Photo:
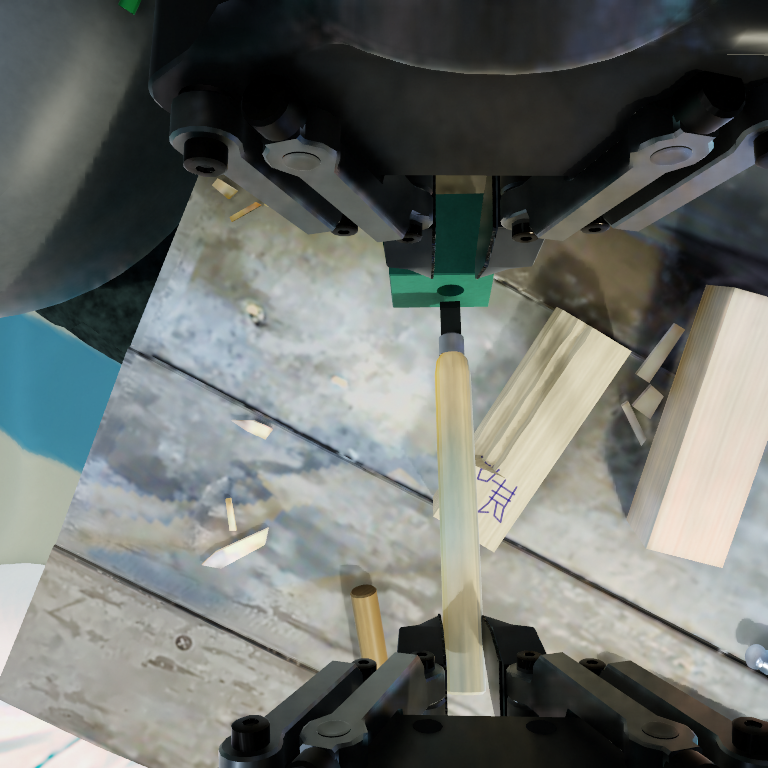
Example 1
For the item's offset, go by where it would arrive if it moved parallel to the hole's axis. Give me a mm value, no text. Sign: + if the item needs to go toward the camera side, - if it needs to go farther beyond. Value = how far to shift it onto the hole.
5
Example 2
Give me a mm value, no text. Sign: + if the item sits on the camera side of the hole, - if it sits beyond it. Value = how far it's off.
-5
